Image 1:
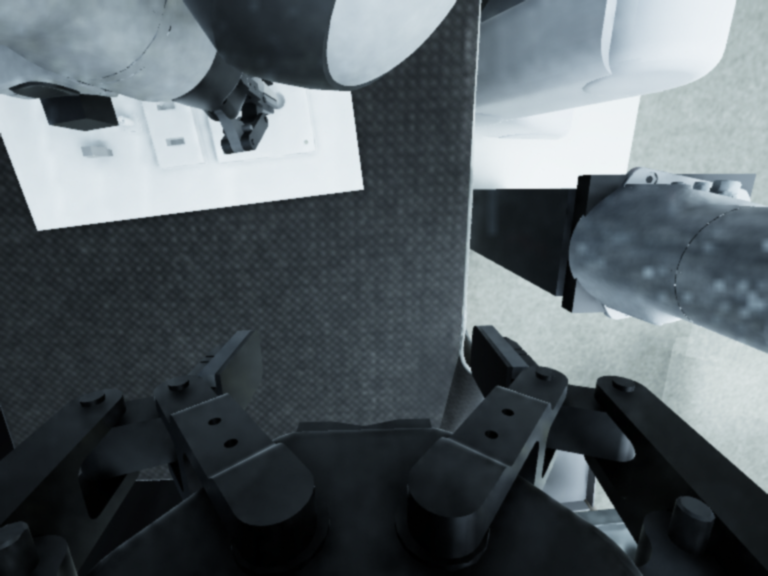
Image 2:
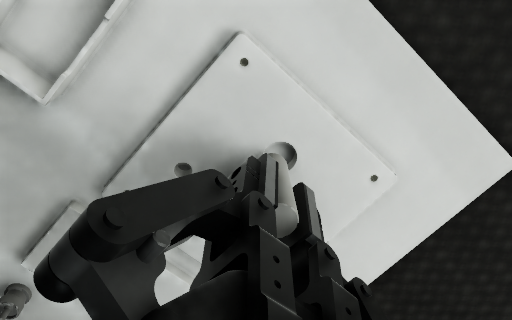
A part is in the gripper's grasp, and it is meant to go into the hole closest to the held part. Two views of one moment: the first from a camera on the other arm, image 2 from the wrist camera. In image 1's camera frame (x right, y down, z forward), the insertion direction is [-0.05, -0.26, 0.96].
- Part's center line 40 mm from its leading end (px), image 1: (259, 88)
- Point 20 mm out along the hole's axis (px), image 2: (283, 175)
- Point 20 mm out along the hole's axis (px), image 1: (271, 95)
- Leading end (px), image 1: (270, 99)
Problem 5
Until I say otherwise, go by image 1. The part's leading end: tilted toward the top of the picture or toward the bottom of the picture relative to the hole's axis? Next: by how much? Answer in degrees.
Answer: 0°
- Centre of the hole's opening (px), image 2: (279, 157)
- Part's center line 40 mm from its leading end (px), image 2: (277, 209)
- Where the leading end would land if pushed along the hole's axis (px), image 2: (270, 164)
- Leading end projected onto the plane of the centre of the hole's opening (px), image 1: (271, 100)
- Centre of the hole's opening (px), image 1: (276, 100)
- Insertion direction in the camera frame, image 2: [-0.04, -0.41, 0.91]
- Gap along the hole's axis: 3.2 mm
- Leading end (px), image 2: (271, 167)
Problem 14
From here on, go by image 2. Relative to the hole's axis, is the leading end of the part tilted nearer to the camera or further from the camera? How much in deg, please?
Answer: 0°
